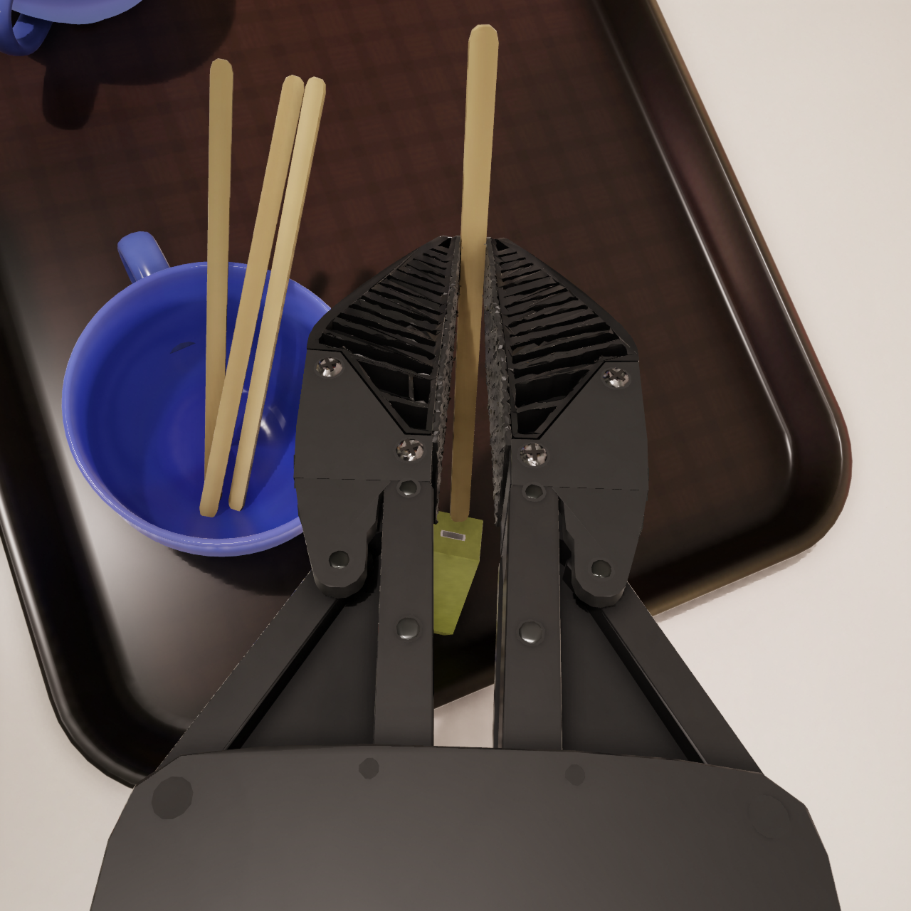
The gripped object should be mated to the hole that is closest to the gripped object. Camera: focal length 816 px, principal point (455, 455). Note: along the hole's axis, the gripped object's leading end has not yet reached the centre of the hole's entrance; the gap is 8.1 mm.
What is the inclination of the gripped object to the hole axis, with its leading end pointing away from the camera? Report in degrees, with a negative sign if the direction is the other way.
0
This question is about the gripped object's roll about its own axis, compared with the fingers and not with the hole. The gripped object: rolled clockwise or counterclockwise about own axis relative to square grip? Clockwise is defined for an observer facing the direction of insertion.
counterclockwise
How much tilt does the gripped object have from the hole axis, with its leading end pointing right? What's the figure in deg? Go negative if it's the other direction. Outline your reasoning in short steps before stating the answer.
Leading end at (459, 520)
50 mm back along its center line: (465, 393)
If it were straight, that would be at (497, 400)
The difference has a component of 32.4 px left
At about 3.76 px/mm, that's 32.4 / 3.76 = 8.6 mm
Its tail end leans asin(8.6 / 50) = 10° that way, so its leading end points right
Final answer: +10
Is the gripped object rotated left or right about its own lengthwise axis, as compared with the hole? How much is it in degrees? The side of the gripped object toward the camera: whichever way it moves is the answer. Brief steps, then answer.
Across its leading end, its midline runs from (451, 521) to (467, 519)
Matched to the hole, that would run from (451, 519) to (467, 521)
So it's rolled about 14° right
Final answer: right, 14°
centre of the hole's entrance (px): (453, 535)
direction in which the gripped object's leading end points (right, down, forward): [-0.03, 0.73, 0.68]
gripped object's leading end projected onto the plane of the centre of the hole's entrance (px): (454, 536)
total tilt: 10°
